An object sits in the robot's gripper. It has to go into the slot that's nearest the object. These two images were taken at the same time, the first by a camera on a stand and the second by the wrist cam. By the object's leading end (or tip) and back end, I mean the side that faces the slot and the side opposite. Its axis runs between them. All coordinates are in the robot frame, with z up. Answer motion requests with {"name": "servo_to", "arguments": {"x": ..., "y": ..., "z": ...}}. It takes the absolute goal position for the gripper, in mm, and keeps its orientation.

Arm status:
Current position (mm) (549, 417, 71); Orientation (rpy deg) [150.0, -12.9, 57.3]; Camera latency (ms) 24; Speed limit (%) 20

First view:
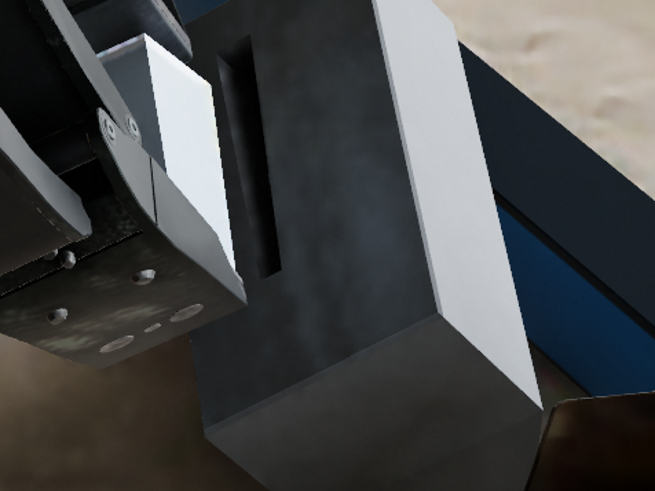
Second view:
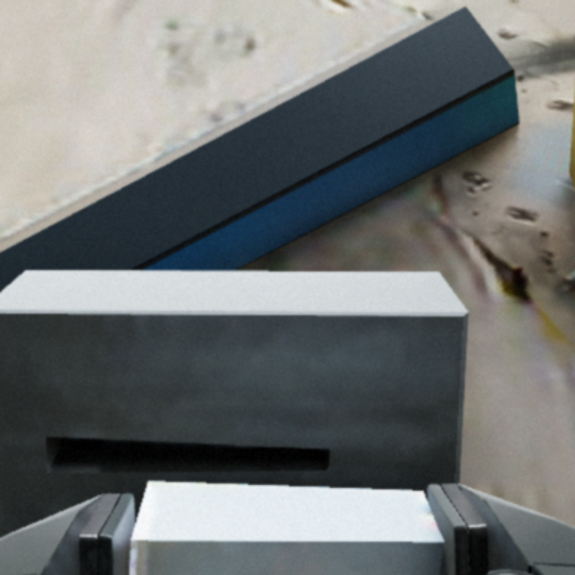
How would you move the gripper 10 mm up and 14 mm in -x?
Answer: {"name": "servo_to", "arguments": {"x": 535, "y": 417, "z": 81}}
